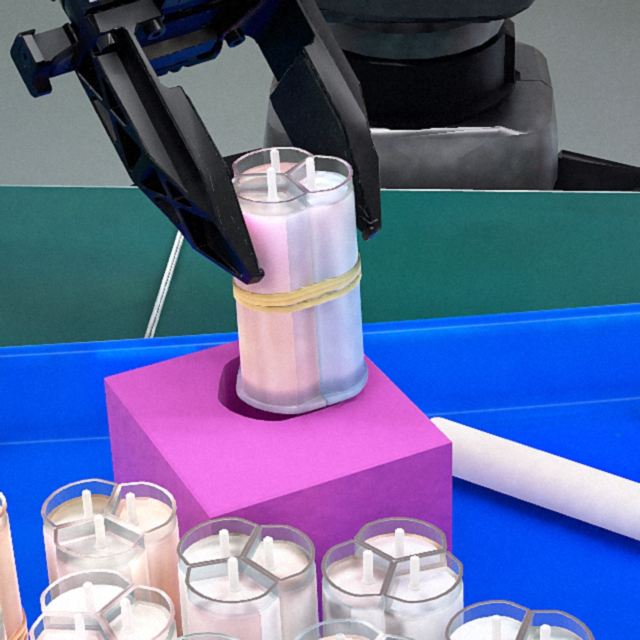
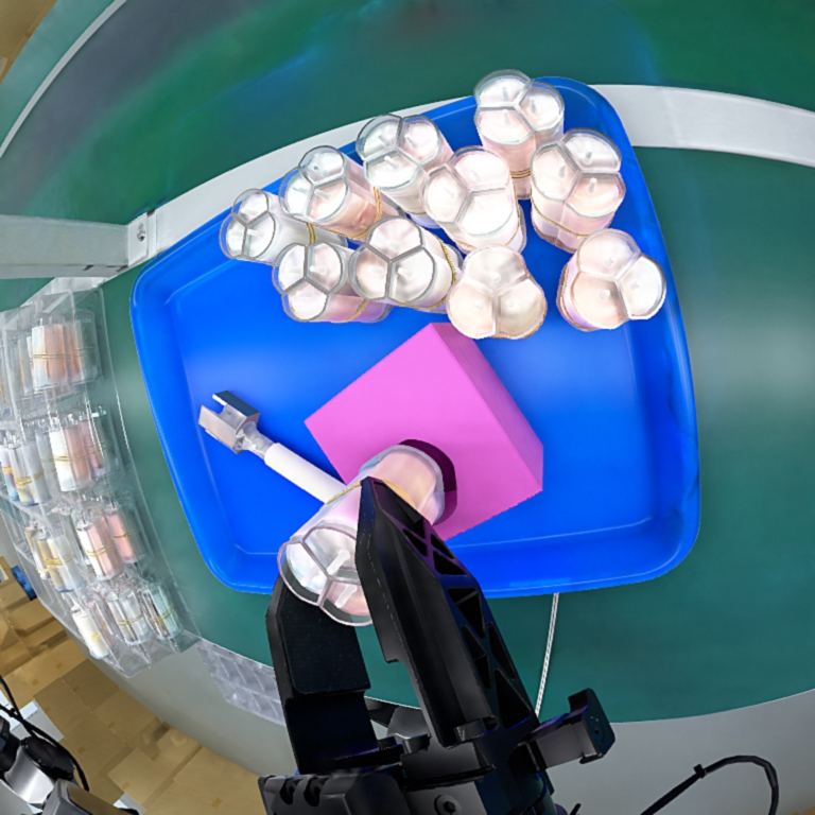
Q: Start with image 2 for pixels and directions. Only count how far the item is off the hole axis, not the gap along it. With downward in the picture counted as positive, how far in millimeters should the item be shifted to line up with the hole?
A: -2.0 mm

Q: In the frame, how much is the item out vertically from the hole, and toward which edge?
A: 2.0 mm, toward the bottom edge

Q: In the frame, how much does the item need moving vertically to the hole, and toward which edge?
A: 2.0 mm, toward the top edge

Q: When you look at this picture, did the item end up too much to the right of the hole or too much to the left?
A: left

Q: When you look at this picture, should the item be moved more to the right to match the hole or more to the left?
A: right
